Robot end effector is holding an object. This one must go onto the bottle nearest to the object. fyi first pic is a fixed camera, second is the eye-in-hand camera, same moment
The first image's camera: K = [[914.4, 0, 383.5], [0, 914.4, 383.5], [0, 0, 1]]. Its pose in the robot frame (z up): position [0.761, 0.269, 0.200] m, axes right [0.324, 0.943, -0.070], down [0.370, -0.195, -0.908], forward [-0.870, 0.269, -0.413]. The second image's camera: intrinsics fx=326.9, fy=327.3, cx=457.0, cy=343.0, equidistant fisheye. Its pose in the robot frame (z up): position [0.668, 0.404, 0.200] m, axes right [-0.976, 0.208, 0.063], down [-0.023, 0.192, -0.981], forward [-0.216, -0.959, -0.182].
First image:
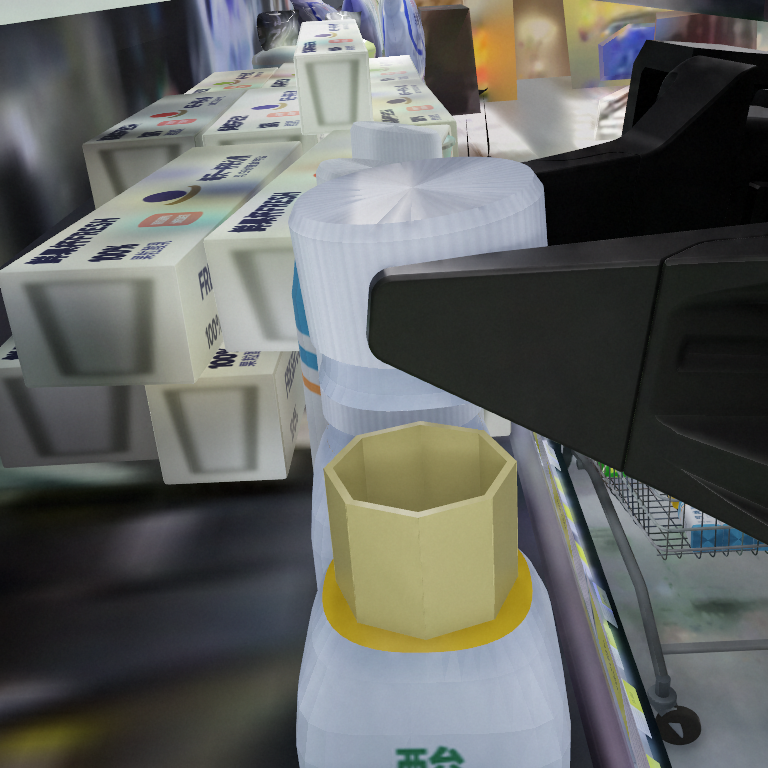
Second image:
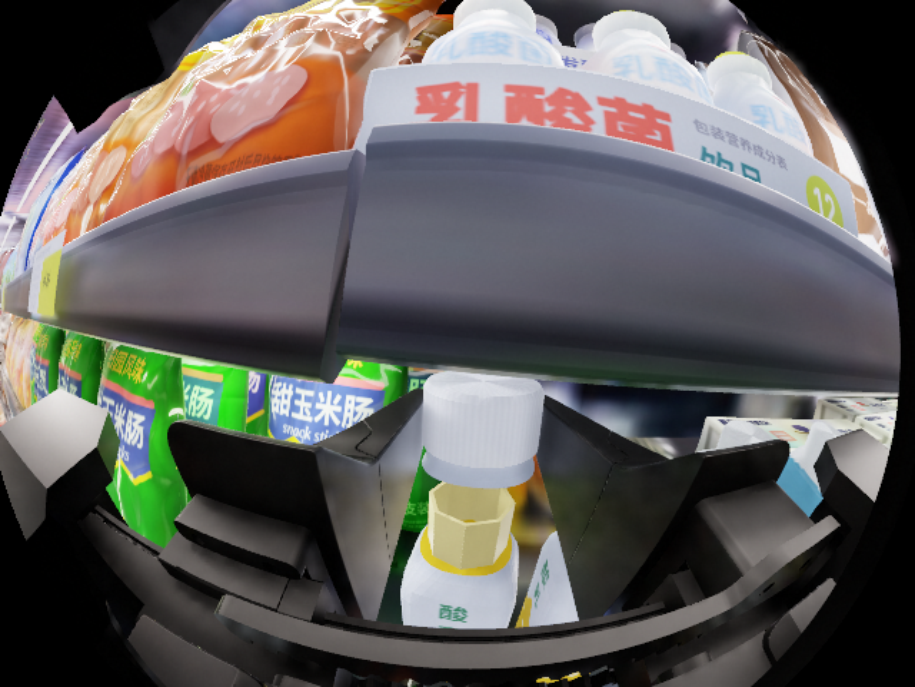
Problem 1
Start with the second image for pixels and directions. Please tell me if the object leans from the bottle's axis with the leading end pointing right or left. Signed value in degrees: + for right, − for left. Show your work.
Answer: Leading end at [479, 459]
20 mm back along its center line: [483, 401]
If it were straight, that would be at [484, 402]
The difference has a component of 1.5 px left
At about 3.27 px/mm, that's 1.5 / 3.27 = 0.5 mm
Its rear end leans asin(0.5 / 20) = 1° that way, so its leading end points right
Answer: +1
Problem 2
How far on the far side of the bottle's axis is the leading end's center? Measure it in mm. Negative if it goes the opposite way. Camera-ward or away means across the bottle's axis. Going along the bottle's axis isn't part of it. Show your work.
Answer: The second image: leading end at [479, 459], bottle at [471, 498]
The first image: leading end at [433, 354], bottle at [419, 464]
Let g be the gap along the axis, d the offset away from the second image's camera, and s the offset to the right in the second image
s ≈ 1.1 mm
In the second image it looks 12.9 mm out along the axis: 0.8 g + 0.61 d = 12.9
In the first image it looks 3.3 mm across the axis (right is positive): -1.0 d - 0.02 s = 3.3
Solving: g = 18.7 mm, d = -3.3 mm
Answer: -3.3
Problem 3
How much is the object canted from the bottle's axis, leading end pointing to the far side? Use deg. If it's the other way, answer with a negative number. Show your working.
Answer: If it were straight, the object would be seen about 60° from end-on
It's seen about 64° from end-on
Its rear end leans 64 - 60 = 4° to the far side, so its leading end points to the near side
Answer: -4
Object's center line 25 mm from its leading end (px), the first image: [413, 196]
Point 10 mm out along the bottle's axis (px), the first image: [415, 409]
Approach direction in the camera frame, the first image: [0.07, 0.91, 0.41]
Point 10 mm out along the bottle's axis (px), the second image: [474, 475]
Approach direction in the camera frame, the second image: [-0.06, 0.98, 0.18]
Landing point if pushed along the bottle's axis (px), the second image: [474, 503]
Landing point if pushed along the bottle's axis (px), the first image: [439, 460]
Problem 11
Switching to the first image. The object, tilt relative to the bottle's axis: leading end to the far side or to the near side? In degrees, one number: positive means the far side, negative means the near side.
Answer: +1
